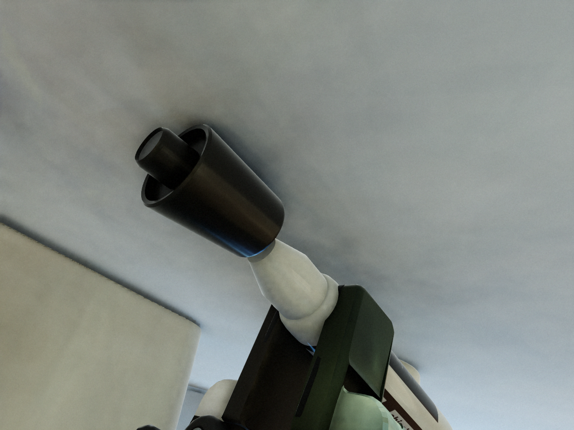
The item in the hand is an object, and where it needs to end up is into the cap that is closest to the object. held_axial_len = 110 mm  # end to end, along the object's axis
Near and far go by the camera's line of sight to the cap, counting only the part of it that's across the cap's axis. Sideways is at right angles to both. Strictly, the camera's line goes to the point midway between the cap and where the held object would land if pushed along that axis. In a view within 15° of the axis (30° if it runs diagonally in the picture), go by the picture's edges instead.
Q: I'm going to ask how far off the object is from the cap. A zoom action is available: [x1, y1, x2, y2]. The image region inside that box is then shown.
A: [200, 190, 370, 360]
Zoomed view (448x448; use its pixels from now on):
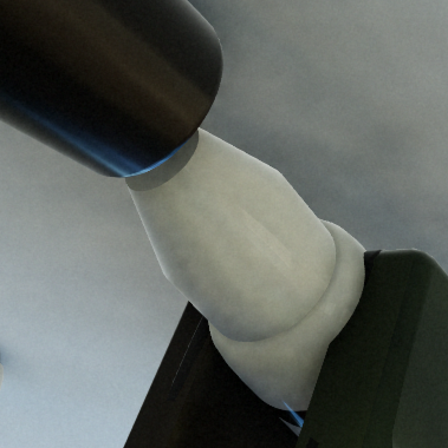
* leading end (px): [161, 155]
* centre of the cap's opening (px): [152, 97]
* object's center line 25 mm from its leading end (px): [304, 314]
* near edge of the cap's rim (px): [196, 127]
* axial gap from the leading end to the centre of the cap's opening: 6.1 mm
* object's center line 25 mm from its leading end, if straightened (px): [318, 267]
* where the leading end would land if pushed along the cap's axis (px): [114, 122]
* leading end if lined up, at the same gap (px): [198, 132]
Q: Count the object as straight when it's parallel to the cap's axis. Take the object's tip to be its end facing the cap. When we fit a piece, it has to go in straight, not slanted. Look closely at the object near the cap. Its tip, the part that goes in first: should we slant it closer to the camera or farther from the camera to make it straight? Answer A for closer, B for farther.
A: A
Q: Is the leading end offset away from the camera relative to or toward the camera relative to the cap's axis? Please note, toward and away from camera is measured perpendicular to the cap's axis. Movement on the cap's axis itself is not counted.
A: away
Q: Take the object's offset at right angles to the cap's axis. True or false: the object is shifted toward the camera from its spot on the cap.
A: False
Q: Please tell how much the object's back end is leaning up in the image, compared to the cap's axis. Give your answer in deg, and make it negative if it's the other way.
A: -10.6
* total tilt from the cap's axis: 12.2°
